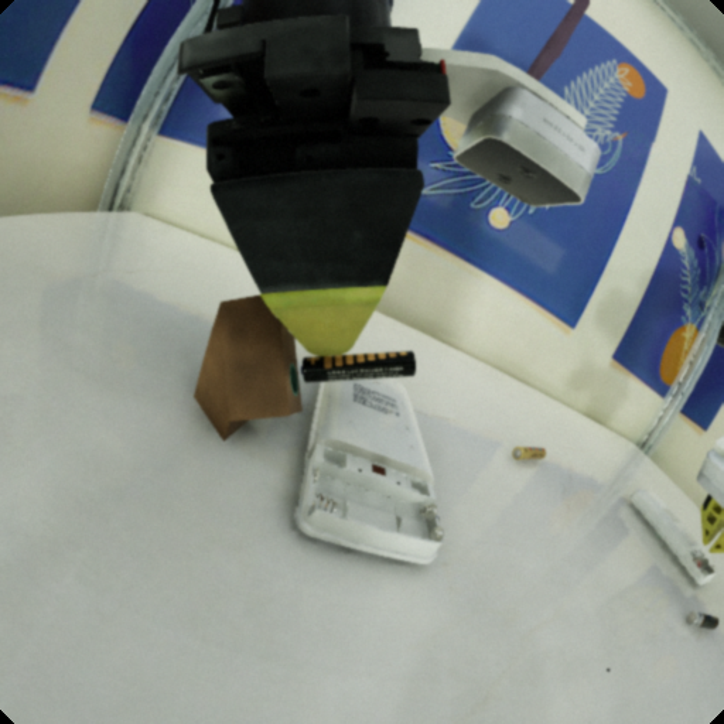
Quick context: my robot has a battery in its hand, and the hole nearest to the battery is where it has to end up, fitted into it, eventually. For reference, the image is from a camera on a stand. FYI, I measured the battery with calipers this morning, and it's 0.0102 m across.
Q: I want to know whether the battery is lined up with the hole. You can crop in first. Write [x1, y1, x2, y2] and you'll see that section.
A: [240, 290, 390, 440]
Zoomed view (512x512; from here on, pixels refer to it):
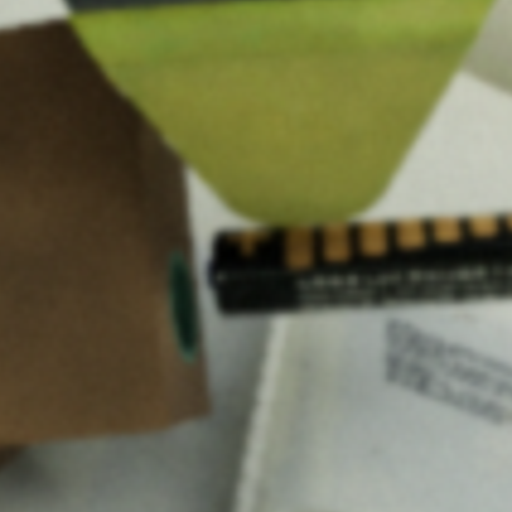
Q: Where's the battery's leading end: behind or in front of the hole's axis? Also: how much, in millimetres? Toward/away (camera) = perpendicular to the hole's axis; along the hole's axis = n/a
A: Hard to tell from this view: probably between 7.0 mm in front and 4.0 mm behind. A closer look or another angle would help.
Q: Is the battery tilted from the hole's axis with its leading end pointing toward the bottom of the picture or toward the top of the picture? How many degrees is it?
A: up, 3 deg
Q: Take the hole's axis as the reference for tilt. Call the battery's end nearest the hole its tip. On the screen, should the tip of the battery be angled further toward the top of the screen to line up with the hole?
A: No
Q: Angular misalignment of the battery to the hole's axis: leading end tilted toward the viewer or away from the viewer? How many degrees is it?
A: toward, 4 deg
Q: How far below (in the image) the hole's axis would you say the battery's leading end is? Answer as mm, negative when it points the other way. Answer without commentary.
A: -3.3
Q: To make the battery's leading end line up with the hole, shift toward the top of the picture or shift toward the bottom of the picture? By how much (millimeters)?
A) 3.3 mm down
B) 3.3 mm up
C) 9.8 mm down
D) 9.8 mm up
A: A
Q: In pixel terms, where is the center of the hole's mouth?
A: (183, 306)
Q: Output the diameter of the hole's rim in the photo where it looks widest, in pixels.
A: 95 px
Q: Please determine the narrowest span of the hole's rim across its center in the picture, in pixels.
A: 21 px
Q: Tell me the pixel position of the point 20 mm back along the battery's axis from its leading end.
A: (380, 264)
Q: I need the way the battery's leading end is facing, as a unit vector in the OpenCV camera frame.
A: [-1.00, 0.06, -0.04]
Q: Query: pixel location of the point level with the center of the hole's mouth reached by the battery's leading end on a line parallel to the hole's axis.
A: (177, 278)
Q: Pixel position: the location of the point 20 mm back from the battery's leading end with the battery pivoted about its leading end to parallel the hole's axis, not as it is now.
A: (379, 254)
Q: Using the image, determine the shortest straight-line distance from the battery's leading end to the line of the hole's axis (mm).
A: 3.5 mm
